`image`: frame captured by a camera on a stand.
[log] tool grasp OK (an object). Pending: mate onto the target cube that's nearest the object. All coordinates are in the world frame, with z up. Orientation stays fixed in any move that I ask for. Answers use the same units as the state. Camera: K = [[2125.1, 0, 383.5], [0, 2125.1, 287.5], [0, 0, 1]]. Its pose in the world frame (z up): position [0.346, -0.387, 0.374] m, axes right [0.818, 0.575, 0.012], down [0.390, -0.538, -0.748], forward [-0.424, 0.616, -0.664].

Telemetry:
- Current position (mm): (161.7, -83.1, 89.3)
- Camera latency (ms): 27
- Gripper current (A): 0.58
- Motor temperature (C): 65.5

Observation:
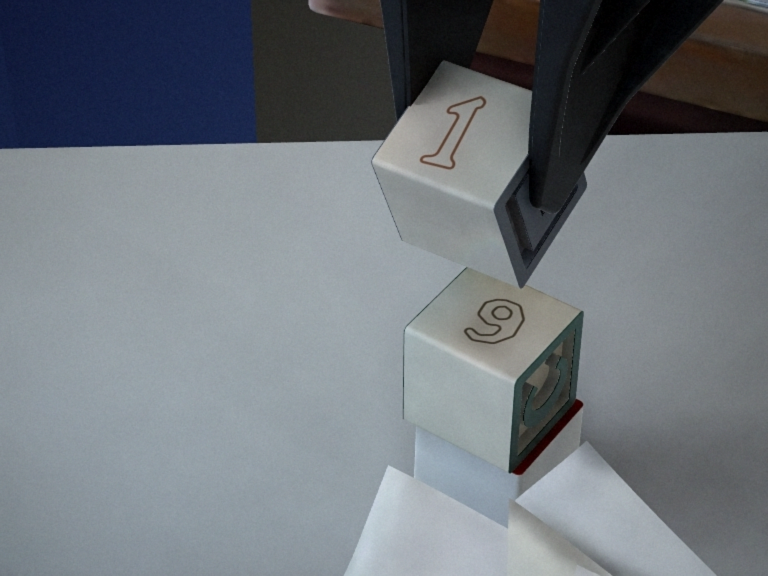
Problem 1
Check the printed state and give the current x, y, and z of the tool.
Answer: (161.7, -83.1, 89.3)
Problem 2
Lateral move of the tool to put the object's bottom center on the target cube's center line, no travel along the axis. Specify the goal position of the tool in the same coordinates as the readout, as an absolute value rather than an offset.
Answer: (163.3, -83.3, 89.3)
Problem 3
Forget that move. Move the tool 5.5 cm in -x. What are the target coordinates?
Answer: (106.7, -83.1, 89.3)
